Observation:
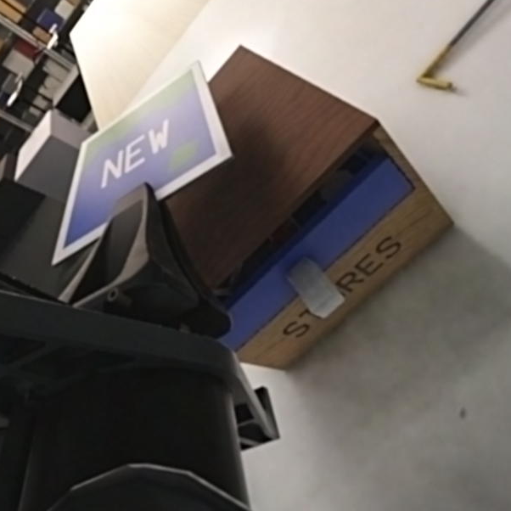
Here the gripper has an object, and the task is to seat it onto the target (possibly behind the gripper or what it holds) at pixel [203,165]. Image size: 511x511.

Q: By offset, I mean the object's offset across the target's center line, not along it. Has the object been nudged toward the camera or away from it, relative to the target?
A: Away from it
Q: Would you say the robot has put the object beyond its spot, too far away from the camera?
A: Yes
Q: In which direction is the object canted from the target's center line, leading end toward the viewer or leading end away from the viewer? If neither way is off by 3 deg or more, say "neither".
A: neither
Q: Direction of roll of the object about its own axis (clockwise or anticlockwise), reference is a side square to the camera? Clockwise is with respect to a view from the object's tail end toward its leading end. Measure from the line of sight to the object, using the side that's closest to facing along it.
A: clockwise
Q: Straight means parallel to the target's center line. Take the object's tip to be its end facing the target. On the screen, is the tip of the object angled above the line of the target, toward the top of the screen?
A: No
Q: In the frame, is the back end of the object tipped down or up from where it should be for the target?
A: up
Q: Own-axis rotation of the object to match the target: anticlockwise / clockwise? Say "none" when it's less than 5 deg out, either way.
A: anticlockwise
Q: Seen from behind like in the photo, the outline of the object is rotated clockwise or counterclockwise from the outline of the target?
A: clockwise
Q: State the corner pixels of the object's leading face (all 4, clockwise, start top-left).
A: (85, 145), (200, 62), (234, 159), (55, 267)
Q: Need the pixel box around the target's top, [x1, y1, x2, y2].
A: [116, 42, 379, 346]
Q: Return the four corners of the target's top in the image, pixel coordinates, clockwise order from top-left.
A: (240, 42), (379, 118), (149, 346), (116, 188)
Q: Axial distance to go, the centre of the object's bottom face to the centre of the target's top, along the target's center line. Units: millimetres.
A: 45 mm
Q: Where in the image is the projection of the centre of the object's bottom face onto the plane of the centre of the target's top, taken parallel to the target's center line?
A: (187, 179)
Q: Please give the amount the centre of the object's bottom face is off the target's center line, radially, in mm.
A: 16 mm
